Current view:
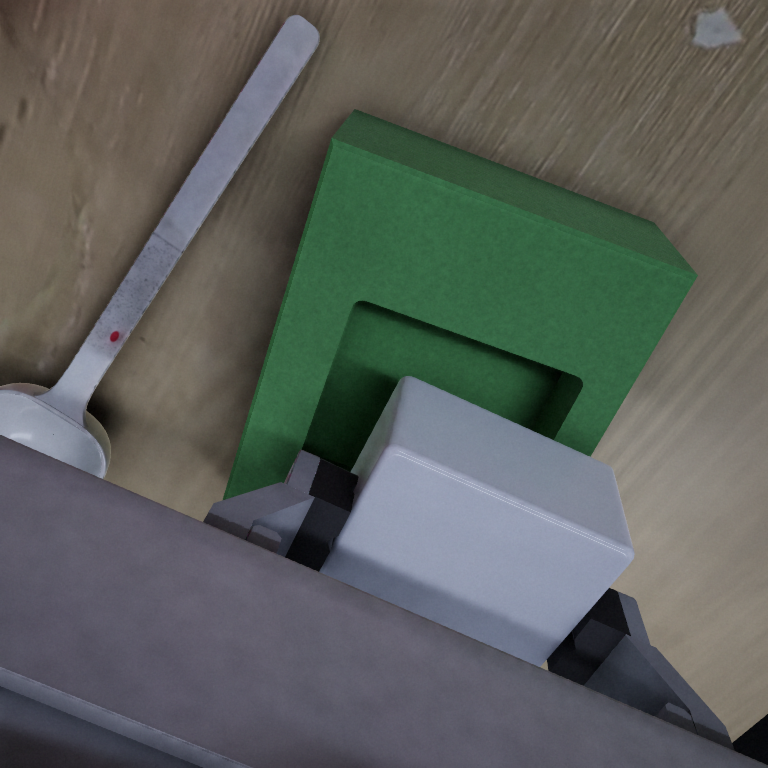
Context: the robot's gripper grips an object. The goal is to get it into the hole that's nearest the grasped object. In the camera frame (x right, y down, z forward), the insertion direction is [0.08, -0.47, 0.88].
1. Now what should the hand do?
Swing the object's tail end 2° right, pivoting on its leading end. Roll it 5° counterclockwise, as seen from its tail end. Move the object 7.7 mm left and 15.5 mm closer to the camera. Then slide it straight in.

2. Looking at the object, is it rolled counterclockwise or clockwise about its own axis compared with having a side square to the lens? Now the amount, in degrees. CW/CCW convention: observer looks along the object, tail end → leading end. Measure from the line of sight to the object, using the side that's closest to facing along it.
24° clockwise
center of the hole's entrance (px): (428, 436)
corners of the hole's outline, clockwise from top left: (355, 297), (587, 379), (490, 554), (288, 487)
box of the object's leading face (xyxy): [316, 371, 617, 614]
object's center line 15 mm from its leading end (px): (455, 544)
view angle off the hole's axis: 32°
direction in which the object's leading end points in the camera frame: [0.12, -0.49, 0.86]
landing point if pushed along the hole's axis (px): (458, 488)
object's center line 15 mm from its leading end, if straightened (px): (458, 543)
